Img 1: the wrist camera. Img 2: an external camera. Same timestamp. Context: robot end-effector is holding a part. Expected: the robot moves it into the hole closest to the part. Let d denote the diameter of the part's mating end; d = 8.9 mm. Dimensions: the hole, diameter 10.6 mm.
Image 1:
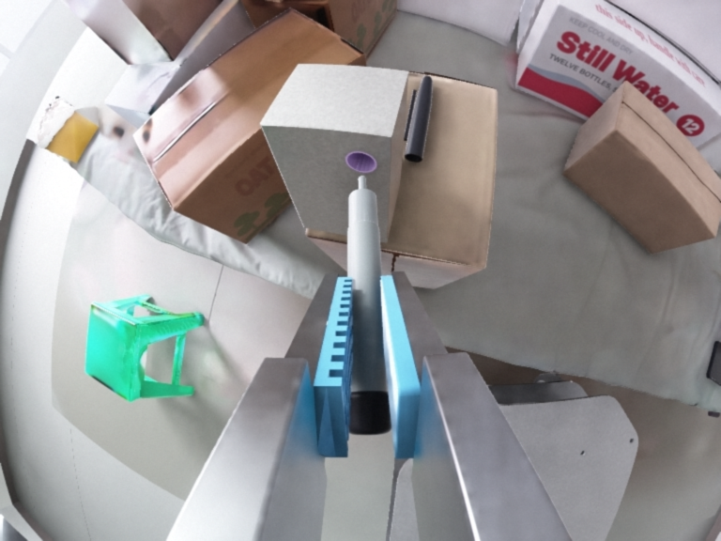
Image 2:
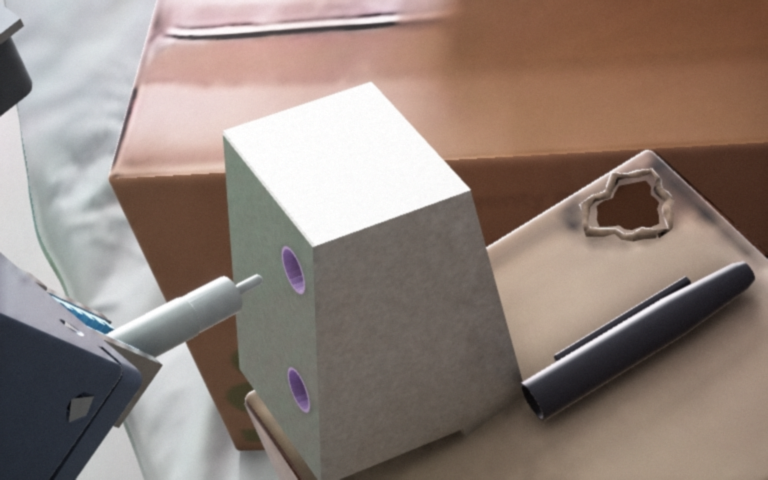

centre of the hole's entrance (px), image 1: (361, 162)
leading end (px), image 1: (362, 176)
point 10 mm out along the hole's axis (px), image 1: (354, 183)
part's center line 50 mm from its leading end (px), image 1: (366, 317)
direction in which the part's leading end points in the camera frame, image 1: [-0.02, -0.90, 0.44]
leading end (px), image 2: (261, 278)
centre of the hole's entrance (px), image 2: (293, 270)
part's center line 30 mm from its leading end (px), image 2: (159, 331)
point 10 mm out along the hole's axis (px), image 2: (254, 284)
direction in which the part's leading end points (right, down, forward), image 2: [0.72, -0.39, 0.57]
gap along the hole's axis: 9.5 mm
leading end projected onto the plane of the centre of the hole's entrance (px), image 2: (298, 264)
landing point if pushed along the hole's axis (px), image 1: (368, 156)

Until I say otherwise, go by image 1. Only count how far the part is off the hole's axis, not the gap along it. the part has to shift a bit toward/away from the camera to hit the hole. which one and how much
away, 4.4 mm

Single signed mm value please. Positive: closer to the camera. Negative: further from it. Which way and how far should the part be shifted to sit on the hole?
-4.4

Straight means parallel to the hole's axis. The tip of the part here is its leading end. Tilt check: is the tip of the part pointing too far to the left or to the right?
left

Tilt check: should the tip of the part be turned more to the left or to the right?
right

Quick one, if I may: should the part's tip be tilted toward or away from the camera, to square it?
Toward

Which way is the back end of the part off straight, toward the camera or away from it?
Toward the camera, by 9°.

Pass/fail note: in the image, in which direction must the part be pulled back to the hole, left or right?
Left

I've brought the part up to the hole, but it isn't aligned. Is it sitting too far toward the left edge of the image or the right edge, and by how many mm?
The right edge, 1.9 mm

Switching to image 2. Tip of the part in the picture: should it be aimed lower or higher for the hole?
lower

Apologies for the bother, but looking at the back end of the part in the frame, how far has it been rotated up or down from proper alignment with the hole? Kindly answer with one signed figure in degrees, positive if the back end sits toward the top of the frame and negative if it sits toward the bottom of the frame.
-7°
